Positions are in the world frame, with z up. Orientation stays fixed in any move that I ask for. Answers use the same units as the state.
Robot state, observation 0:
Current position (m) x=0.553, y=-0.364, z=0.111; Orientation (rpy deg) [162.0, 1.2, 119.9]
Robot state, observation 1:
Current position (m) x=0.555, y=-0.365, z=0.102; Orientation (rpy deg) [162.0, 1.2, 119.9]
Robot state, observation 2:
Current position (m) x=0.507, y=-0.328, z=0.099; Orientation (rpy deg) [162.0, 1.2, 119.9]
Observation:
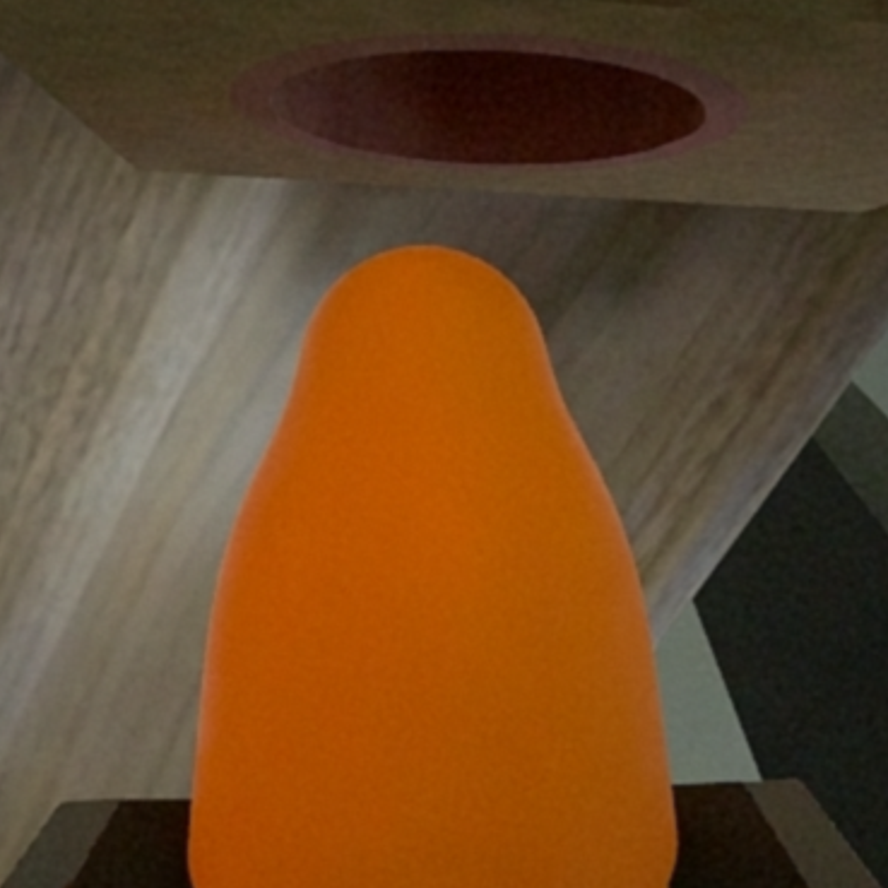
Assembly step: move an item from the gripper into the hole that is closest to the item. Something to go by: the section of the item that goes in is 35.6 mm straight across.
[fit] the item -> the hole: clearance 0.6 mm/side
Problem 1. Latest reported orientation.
[162.0, 1.2, 119.9]
